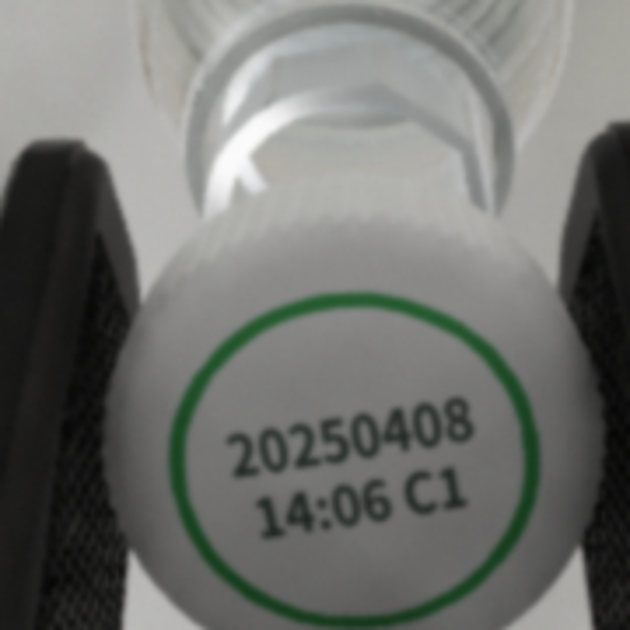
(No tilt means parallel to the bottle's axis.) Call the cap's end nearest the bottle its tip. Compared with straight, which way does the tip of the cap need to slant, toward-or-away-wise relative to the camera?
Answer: Toward the camera
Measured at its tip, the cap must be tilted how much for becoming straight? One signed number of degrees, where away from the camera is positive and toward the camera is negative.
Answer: -14°
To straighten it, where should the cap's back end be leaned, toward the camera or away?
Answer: It should be leaned away from the camera.
